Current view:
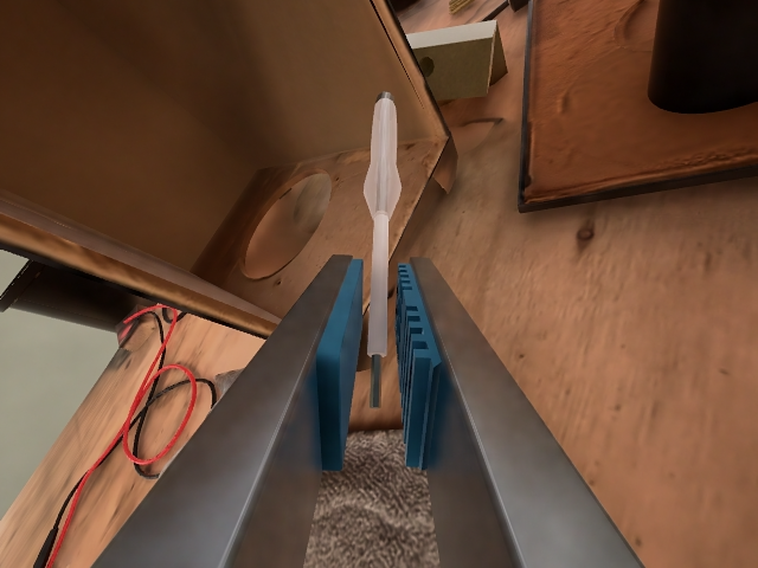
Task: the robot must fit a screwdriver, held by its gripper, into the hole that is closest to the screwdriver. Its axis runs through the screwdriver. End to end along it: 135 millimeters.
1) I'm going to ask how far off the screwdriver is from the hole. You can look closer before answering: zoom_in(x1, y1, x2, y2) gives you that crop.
zoom_in(320, 10, 490, 180)
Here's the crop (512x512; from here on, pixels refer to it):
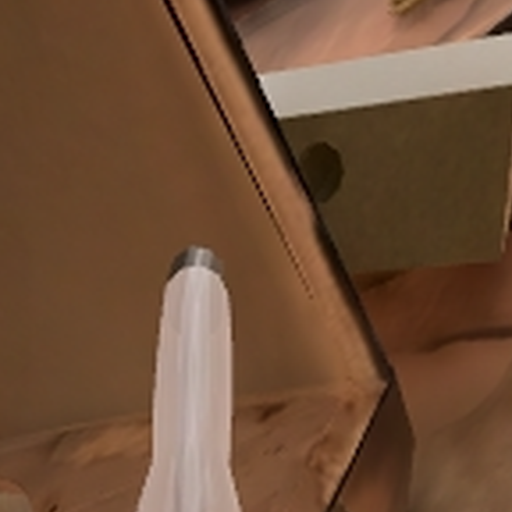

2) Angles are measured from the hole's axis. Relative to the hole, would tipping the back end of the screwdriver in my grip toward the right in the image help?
No

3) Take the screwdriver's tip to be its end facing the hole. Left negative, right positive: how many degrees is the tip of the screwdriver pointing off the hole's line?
-15°

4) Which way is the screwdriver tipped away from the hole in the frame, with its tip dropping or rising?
rising

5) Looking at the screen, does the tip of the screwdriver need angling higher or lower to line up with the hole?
Lower

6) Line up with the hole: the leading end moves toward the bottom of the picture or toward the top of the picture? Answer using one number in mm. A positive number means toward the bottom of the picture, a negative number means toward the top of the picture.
+9

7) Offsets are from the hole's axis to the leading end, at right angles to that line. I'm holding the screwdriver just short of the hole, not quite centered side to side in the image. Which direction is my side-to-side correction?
Rightward.

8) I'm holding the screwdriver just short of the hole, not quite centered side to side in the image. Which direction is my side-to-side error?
Leftward.

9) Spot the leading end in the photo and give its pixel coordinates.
(196, 275)

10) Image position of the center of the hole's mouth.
(318, 173)

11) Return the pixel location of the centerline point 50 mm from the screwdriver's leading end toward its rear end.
(190, 475)

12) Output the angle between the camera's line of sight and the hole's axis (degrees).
18°

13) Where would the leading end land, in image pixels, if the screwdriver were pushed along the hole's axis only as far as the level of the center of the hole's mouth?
(309, 119)
